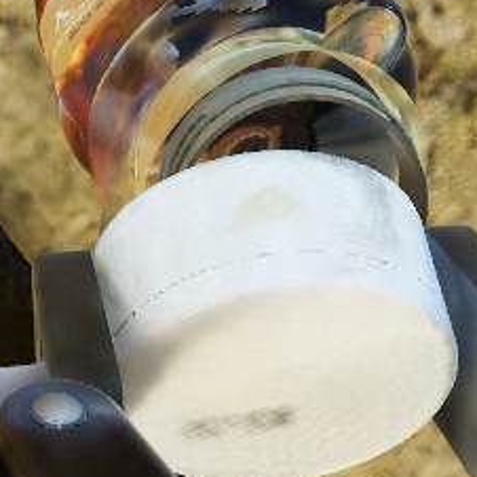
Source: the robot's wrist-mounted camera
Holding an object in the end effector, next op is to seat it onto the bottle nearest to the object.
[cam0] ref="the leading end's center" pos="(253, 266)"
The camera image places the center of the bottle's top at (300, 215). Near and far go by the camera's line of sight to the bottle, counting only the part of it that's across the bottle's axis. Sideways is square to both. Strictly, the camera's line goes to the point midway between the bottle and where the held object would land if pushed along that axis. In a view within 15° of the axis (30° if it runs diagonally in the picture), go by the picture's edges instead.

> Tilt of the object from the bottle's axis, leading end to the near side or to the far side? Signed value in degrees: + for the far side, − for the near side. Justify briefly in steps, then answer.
Leading end at (253, 266)
10 mm back along its center line: (267, 331)
If it were straight, that would be at (269, 301)
The difference has a component of 30.0 px to the far side
At about 7.66 px/mm, that's 30.0 / 7.66 = 3.9 mm
Its tail end leans asin(3.9 / 10) = 23° that way, so its leading end points to the near side
Answer: -23

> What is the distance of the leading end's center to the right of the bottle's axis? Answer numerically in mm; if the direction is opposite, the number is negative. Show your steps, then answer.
Leading end at (253, 266), bottle at (300, 215)
Gap along the axis ≈ 10.0 mm
Pushed straight on, it lands at (239, 235)
Its miss has a component of 63.1 px left
Scale that way ≈ 7.81 px/mm
Offset = 63.1 / 7.81 = 8.1 mm
Answer: -8.1

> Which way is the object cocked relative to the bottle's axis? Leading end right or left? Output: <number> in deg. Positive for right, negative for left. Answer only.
11
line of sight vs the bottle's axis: 25°
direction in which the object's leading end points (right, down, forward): [-0.03, -0.71, 0.70]
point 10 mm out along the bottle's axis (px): (318, 246)
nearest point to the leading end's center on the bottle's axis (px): (318, 245)
